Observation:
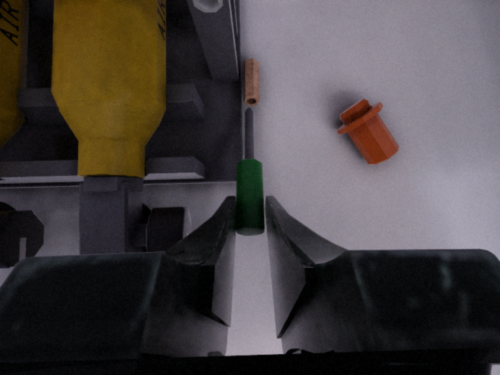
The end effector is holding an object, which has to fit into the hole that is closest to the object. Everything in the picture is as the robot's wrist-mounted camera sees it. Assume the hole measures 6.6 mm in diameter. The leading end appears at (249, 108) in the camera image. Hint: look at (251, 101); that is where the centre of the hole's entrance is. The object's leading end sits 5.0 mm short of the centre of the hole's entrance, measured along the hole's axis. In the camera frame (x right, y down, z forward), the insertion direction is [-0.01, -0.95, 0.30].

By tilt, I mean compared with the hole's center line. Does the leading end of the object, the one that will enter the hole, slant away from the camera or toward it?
away
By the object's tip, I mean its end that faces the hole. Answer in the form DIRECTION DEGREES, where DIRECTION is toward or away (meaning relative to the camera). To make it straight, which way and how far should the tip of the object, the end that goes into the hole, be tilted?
toward 11
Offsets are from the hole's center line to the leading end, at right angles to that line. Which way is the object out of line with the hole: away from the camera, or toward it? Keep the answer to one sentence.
It is out of line away from the camera.
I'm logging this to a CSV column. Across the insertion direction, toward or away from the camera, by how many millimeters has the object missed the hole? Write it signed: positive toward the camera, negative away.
-1.9
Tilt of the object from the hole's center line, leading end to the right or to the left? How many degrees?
0°
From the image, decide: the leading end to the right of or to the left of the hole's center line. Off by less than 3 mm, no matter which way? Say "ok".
ok
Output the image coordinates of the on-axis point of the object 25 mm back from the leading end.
(249, 135)
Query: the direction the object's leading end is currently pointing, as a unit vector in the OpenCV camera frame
[-0.01, -0.88, 0.47]
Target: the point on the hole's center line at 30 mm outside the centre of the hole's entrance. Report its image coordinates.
(251, 137)
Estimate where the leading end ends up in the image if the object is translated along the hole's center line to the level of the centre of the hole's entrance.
(249, 102)
